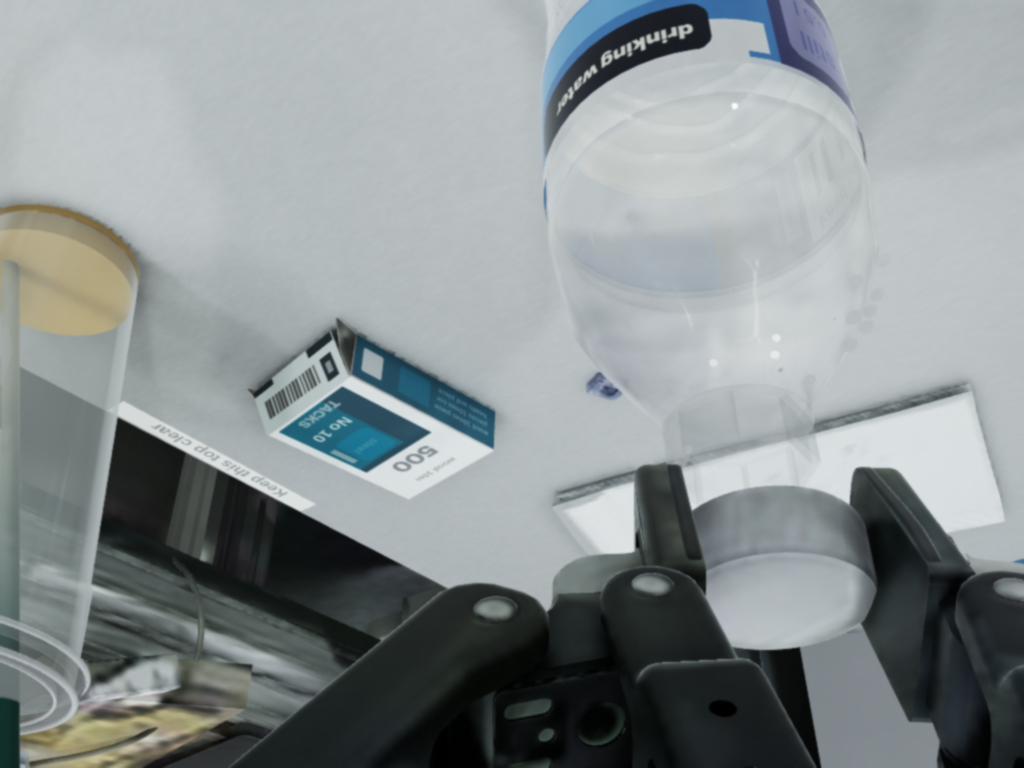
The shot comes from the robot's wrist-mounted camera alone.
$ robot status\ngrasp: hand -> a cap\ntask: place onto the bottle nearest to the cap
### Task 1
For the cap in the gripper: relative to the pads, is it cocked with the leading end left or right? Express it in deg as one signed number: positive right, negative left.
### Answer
0
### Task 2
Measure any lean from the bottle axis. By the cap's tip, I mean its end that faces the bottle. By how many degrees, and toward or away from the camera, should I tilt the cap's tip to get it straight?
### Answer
5 degrees, toward the camera.
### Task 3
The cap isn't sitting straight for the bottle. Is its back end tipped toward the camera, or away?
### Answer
Toward
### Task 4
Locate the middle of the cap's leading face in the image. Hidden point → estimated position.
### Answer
[766, 537]
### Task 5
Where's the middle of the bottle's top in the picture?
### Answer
[743, 473]
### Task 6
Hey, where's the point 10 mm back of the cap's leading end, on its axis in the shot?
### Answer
[774, 594]
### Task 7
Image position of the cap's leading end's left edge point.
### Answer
[671, 547]
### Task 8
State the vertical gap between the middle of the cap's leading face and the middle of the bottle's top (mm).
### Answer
12 mm
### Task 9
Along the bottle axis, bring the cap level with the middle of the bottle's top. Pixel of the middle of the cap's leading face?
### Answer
[756, 473]
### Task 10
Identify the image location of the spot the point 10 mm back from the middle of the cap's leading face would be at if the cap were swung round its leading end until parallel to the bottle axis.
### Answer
[775, 597]
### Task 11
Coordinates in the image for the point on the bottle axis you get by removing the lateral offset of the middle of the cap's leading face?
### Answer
[753, 537]
